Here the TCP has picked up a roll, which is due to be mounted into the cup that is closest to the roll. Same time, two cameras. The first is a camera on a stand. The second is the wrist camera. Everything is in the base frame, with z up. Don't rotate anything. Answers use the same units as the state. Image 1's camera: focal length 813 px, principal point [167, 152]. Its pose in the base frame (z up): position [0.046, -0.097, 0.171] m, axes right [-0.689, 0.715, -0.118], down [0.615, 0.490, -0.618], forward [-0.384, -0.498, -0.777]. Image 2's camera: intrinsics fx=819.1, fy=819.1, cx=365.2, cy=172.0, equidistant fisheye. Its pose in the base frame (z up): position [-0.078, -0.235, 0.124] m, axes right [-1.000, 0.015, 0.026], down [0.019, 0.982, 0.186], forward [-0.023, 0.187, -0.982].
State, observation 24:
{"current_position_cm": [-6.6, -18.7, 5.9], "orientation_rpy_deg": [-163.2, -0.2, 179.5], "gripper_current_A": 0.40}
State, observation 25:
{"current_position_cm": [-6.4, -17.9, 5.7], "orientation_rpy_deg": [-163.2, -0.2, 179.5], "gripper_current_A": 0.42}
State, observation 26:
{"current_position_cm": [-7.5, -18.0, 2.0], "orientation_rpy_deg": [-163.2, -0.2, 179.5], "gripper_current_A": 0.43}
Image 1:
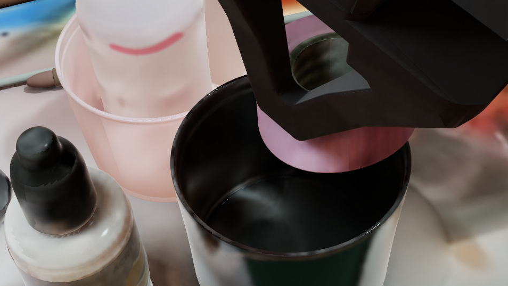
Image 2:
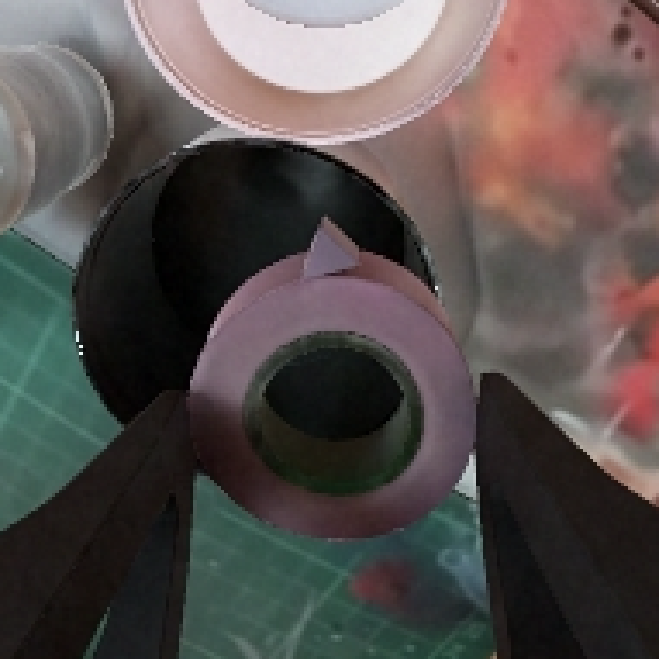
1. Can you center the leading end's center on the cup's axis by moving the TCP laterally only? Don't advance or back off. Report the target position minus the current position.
[1.3, -0.5, 0.0]

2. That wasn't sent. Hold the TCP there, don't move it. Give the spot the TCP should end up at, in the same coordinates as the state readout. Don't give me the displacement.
[-7.5, -18.0, 2.0]
